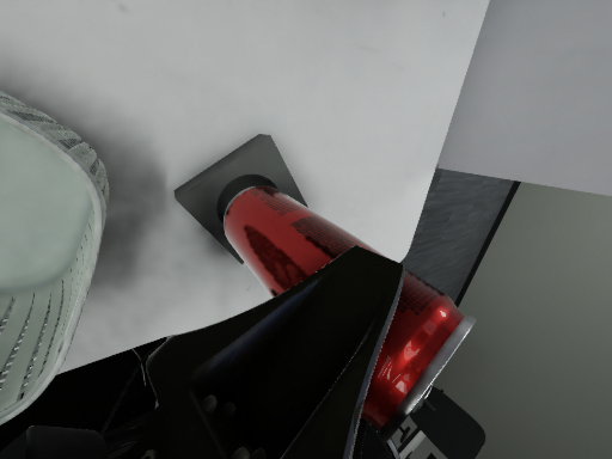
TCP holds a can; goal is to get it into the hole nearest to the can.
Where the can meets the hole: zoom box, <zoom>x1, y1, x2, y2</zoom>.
<zoom>160, 60, 490, 390</zoom>
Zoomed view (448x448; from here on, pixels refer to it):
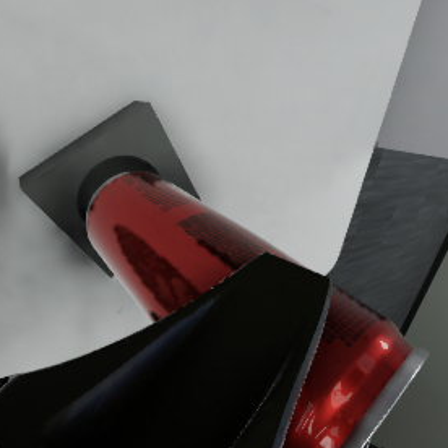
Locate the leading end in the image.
(129, 212)
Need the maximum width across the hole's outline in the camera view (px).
91 px
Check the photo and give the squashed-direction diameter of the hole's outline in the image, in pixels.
83 px
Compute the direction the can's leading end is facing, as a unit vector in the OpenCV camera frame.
[-0.60, -0.45, 0.66]
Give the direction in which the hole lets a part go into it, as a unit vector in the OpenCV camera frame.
[-0.52, -0.39, 0.76]
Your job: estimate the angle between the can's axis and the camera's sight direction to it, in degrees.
36°
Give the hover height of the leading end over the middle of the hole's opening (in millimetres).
20.9 mm
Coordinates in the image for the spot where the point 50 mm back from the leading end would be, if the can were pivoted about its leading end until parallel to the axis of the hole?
(164, 247)
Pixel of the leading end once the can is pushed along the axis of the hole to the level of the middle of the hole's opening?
(118, 201)
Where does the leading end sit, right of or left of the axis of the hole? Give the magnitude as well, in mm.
Left, 4.2 mm
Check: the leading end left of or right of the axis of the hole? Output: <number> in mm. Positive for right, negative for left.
-4.2
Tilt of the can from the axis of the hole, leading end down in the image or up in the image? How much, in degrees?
Up, 6°
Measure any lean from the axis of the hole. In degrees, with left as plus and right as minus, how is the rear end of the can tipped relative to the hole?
-6°
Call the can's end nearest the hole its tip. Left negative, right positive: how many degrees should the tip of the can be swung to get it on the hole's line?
6°
